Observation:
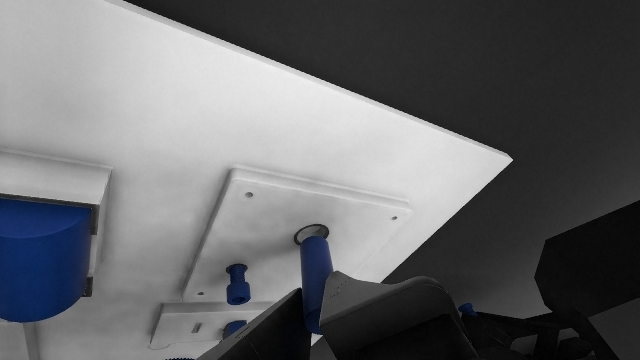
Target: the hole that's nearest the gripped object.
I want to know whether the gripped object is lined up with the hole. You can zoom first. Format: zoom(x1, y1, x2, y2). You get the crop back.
zoom(230, 190, 400, 360)
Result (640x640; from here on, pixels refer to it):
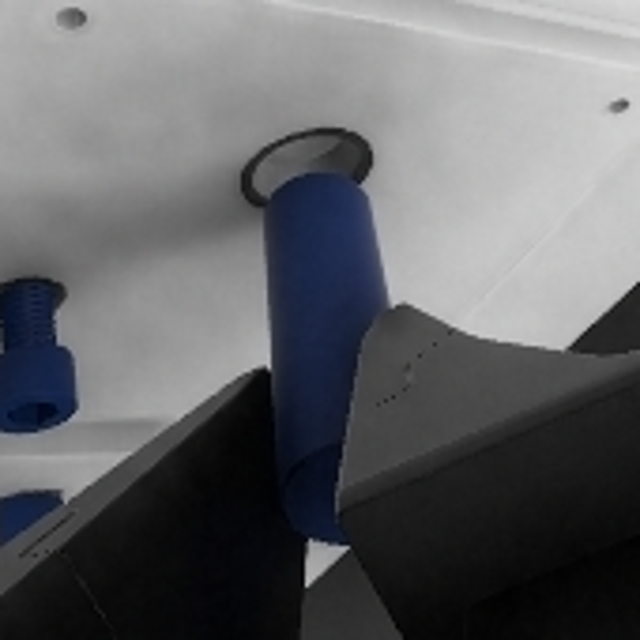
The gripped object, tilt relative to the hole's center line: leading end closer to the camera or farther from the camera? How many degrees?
21 deg farther
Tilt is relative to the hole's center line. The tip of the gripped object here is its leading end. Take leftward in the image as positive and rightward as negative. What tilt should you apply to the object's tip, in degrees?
5°
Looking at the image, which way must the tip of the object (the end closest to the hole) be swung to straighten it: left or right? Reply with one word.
left
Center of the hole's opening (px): [307, 171]
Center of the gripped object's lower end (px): [317, 214]
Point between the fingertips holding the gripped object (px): [348, 359]
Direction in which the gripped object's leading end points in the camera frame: [-0.10, -0.42, 0.90]
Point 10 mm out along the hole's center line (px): [322, 227]
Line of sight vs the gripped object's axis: 38 deg
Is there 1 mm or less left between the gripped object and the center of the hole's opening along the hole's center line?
No
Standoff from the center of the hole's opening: 7.9 mm
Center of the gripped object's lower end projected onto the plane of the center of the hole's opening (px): [305, 171]
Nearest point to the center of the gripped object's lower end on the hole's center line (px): [319, 215]
